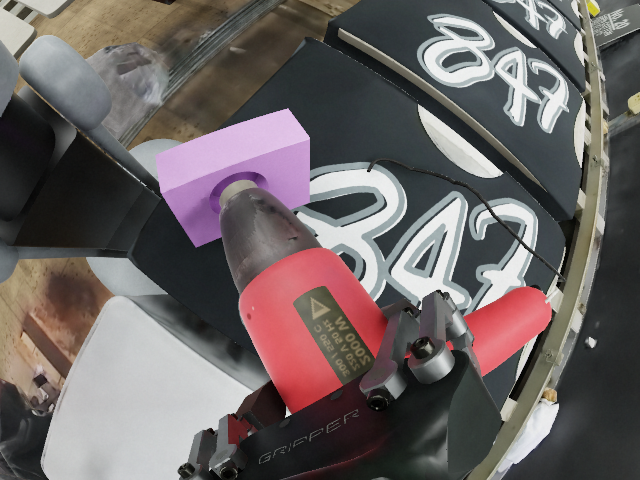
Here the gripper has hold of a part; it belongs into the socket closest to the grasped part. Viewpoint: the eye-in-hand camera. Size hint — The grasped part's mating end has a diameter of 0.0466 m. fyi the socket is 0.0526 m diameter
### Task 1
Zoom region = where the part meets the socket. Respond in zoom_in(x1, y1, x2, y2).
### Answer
zoom_in(70, 50, 420, 400)
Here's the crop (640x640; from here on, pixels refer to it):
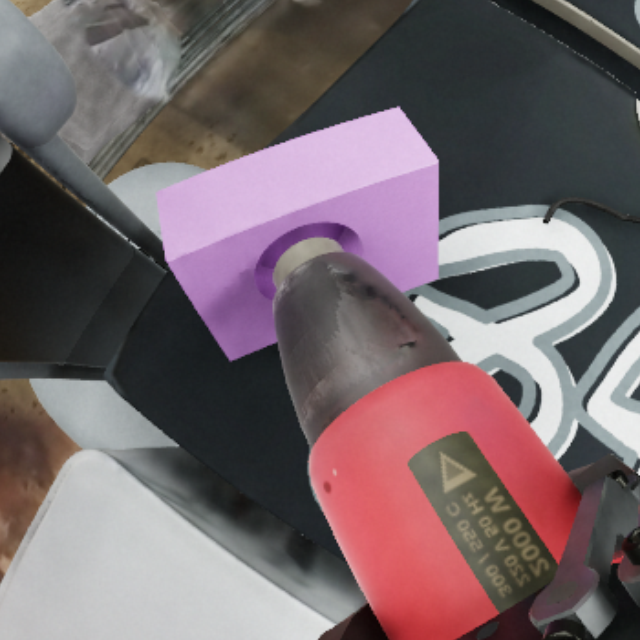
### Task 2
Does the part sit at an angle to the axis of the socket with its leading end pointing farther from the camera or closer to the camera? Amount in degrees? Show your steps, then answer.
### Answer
If it were straight, the part would be seen about 50° from end-on
It's seen about 49° from end-on
Its back end leans 50 - 49 = 1° closer to the camera, so its leading end points farther from the camera
Answer: 1 degree farther
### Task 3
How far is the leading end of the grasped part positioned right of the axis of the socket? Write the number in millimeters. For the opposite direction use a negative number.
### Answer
-0.7
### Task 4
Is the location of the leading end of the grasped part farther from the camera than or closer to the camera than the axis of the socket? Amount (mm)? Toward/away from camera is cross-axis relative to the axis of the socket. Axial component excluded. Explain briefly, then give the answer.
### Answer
Leading end at [308, 265], socket at [309, 265]
Gap along the axis ≈ 14.5 mm
Pushed straight in, it lands at [298, 242]
Its miss has a component of 25.6 px closer to the camera
Scale that way ≈ 1.47 px/mm
Offset = 25.6 / 1.47 = 17.4 mm
Answer: 17.4 mm closer
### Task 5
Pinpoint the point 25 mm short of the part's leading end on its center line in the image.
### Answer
[331, 307]
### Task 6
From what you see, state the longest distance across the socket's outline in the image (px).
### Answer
114
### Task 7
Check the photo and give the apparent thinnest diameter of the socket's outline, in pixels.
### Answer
74
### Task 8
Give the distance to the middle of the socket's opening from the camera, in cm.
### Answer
25.2 cm
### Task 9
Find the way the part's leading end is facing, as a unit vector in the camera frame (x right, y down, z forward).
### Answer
[-0.52, -0.74, 0.43]
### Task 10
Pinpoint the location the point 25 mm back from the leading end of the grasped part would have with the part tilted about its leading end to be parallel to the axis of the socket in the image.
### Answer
[326, 310]
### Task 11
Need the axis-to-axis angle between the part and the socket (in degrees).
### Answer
5
